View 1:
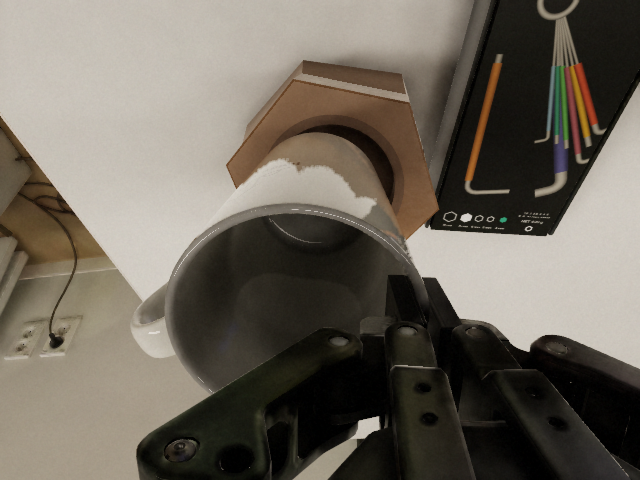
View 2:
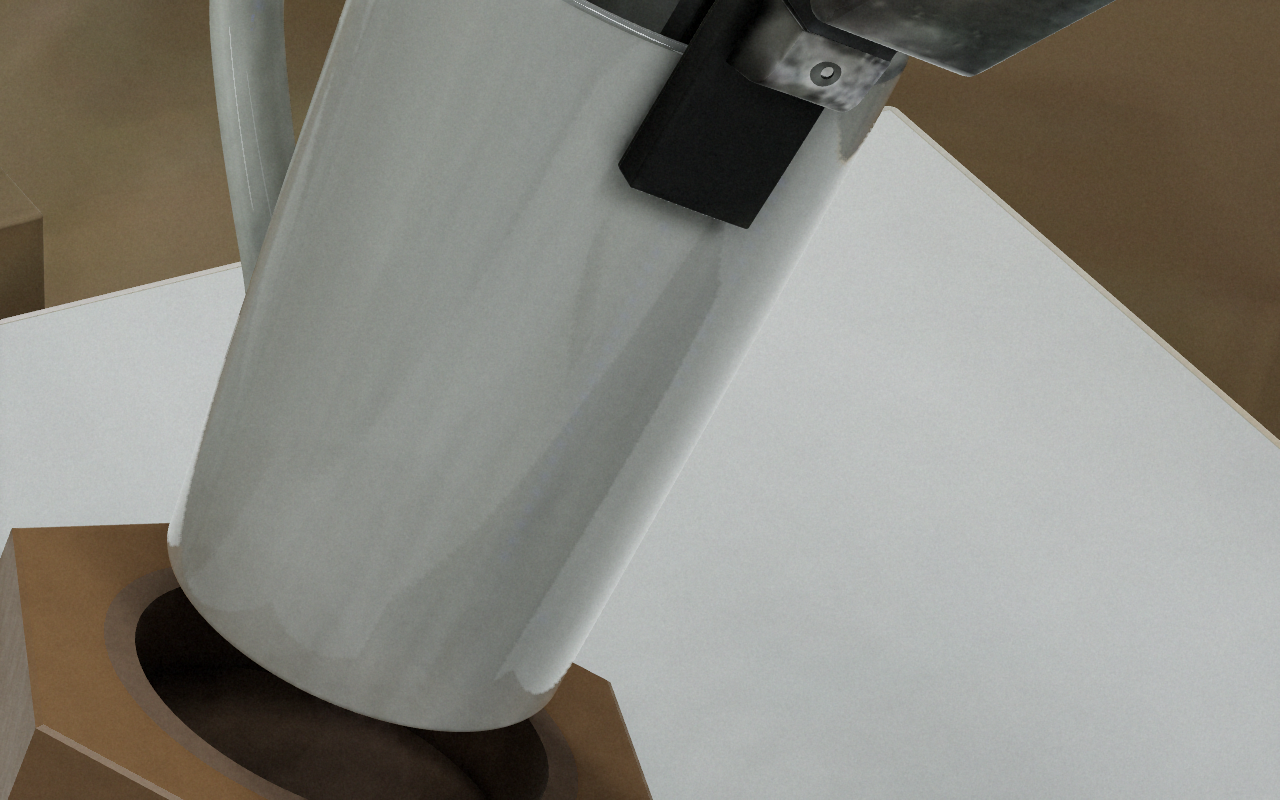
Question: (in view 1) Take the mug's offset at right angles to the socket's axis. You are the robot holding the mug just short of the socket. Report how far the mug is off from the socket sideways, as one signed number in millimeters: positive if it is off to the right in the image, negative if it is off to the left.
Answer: -6.9 mm
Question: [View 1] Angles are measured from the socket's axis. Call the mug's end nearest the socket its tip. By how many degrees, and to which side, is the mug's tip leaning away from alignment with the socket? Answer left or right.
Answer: 4 degrees, left
